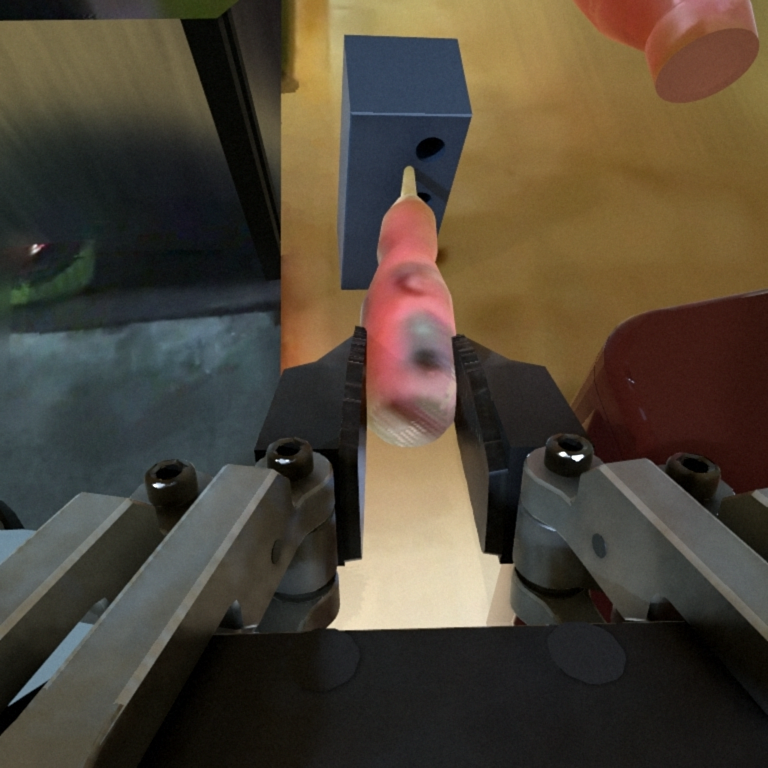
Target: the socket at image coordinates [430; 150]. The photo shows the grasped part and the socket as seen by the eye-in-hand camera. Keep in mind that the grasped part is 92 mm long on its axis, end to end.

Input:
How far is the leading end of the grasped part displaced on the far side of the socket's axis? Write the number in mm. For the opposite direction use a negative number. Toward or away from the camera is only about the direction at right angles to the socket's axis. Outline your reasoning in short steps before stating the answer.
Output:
Leading end at (408, 171), socket at (430, 150)
Gap along the axis ≈ 1.6 mm
Pushed straight in, it lands at (408, 167)
Its miss has a component of 12.8 px away from the camera
Scale that way ≈ 2.51 px/mm
Offset = 12.8 / 2.51 = 5.1 mm
=> +5.1

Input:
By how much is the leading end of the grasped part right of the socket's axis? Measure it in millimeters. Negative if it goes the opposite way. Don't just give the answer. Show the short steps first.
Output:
Leading end at (408, 171), socket at (430, 150)
Gap along the axis ≈ 1.6 mm
Pushed straight in, it lands at (408, 167)
Its miss has a component of 24.5 px left
Scale that way ≈ 3.42 px/mm
Offset = 24.5 / 3.42 = 7.2 mm
=> -7.2

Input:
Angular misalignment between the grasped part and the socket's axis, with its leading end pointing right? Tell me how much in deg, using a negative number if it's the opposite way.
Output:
+3

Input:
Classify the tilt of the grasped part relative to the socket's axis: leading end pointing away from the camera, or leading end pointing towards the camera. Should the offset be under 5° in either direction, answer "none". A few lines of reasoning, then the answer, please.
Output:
If it were straight, the grasped part would be seen about 47° from end-on
It's seen about 32° from end-on
Its back end leans 47 - 32 = 15° towards the camera, so its leading end points away from the camera
=> Away
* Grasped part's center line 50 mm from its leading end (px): (411, 286)
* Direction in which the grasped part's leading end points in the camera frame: [0.01, -0.79, 0.62]
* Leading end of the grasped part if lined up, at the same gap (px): (431, 154)
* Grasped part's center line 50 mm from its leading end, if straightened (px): (428, 317)
